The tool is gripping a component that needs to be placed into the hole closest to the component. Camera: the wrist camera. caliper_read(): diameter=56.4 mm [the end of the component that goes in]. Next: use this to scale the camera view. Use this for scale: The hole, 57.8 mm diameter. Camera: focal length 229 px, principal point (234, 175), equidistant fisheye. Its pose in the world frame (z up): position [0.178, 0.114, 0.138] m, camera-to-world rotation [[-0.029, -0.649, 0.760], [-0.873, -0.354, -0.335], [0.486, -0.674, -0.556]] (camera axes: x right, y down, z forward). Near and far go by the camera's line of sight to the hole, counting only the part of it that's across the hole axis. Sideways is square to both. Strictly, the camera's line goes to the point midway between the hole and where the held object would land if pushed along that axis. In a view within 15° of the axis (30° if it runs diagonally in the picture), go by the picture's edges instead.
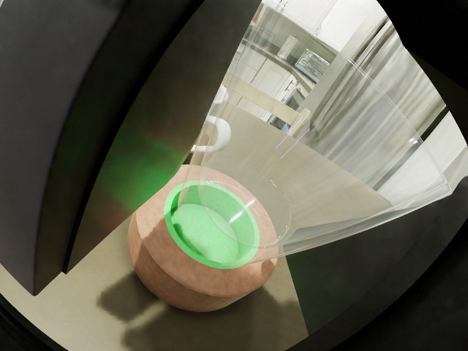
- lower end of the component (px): (226, 216)
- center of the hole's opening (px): (215, 220)
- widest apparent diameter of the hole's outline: 93 px
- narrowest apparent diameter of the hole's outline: 67 px
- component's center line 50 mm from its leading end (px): (298, 149)
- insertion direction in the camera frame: [-0.49, 0.67, 0.56]
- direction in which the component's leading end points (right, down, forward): [-0.51, 0.57, 0.65]
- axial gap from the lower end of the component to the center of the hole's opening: 27 mm
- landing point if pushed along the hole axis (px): (203, 243)
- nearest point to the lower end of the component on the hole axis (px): (237, 192)
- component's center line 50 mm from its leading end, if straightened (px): (291, 136)
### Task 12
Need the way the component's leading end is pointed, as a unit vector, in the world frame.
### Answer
[0.14, 0.02, -0.99]
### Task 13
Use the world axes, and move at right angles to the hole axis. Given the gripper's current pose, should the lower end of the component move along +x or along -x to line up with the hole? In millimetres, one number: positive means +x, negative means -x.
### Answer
19
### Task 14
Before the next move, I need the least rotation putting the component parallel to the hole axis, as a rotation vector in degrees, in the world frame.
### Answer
[-1, 8, 0]
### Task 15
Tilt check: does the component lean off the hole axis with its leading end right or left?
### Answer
left
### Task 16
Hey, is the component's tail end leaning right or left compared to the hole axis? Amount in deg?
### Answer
right, 5°
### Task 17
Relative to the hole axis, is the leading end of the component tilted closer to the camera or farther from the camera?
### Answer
farther
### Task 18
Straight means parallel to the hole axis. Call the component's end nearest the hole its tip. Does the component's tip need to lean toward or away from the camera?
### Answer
It needs to lean toward the camera.
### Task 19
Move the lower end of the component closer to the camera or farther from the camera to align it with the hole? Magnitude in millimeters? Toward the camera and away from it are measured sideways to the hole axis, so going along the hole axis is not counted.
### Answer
farther, 20 mm
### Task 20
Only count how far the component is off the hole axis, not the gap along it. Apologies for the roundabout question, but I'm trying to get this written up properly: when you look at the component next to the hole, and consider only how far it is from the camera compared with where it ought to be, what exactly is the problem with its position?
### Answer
It's too close to the camera
